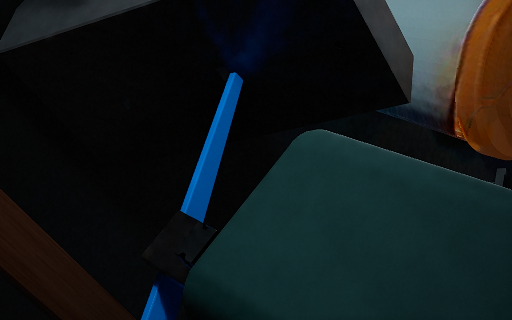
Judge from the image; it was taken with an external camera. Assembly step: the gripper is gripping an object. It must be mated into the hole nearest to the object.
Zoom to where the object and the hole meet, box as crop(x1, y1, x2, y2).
crop(170, 20, 290, 140)
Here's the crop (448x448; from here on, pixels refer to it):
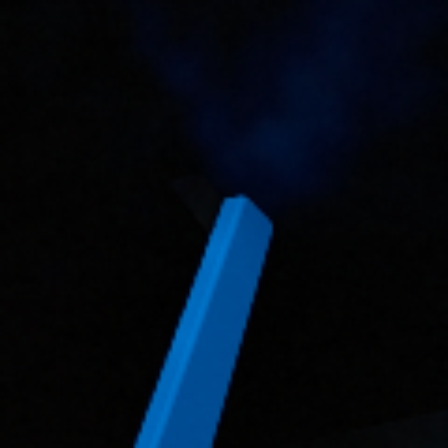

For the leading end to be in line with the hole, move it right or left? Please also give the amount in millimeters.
Left, 4.1 mm

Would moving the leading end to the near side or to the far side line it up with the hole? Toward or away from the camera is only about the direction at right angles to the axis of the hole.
Far side

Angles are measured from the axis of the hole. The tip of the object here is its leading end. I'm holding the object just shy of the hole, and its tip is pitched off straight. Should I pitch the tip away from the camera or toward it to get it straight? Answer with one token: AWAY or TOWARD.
AWAY

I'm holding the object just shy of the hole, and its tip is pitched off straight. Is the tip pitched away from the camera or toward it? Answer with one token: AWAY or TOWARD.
TOWARD

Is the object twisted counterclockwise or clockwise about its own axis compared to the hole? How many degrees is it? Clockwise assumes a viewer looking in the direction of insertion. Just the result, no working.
Clockwise, 3°

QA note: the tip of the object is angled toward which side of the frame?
Right

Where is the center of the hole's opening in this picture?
(206, 206)

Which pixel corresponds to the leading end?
(250, 208)

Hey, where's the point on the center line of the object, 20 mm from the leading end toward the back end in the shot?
(197, 374)

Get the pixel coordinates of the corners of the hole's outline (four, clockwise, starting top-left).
(168, 181), (201, 172), (244, 230), (212, 239)

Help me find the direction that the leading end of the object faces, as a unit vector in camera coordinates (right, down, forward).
[0.23, -0.80, 0.55]

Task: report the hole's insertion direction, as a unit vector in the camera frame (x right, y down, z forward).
[0.16, -0.78, 0.61]

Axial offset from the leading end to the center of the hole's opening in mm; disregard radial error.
1.6 mm

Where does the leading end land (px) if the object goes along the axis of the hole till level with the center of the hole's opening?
(253, 196)

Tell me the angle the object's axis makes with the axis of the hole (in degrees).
5°
